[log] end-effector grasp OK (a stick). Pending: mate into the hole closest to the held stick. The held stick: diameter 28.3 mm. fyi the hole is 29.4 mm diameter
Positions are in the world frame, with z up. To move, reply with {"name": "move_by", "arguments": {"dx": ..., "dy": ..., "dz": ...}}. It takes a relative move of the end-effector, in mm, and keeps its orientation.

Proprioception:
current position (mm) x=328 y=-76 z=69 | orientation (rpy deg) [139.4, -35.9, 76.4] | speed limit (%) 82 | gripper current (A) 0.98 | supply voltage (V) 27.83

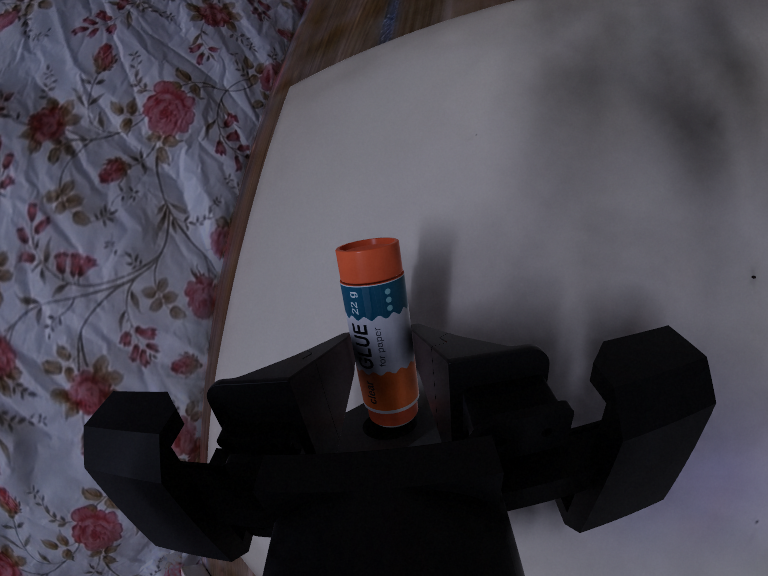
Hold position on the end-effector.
{"name": "move_by", "arguments": {"dx": 0, "dy": 0, "dz": 0}}
